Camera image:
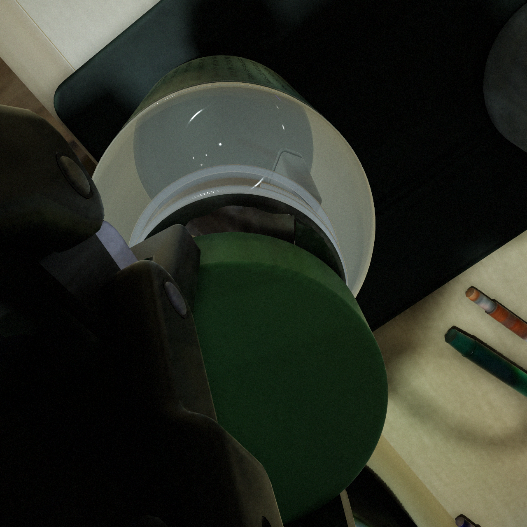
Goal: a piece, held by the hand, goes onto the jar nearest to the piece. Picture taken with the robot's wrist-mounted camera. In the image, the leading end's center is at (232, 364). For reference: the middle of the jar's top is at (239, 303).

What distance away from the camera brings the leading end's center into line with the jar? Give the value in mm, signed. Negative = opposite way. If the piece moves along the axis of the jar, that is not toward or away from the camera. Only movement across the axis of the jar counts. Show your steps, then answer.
Leading end at (232, 364), jar at (239, 303)
Gap along the axis ≈ 4.2 mm
Pushed straight on, it lands at (232, 354)
Its miss has a component of 50.8 px further from the camera
Scale that way ≈ 3.98 px/mm
Offset = 50.8 / 3.98 = 12.8 mm
Final answer: -12.8
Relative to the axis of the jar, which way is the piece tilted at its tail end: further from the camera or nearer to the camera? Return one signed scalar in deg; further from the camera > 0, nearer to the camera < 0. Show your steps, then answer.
If it were straight, the piece would be seen about 33° from end-on
It's seen about 28° from end-on
Its tail end leans 33 - 28 = 5° nearer to the camera, so its leading end points further from the camera
Final answer: -5
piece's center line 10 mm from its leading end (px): (234, 388)
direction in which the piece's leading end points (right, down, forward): [-0.08, -0.32, 0.94]
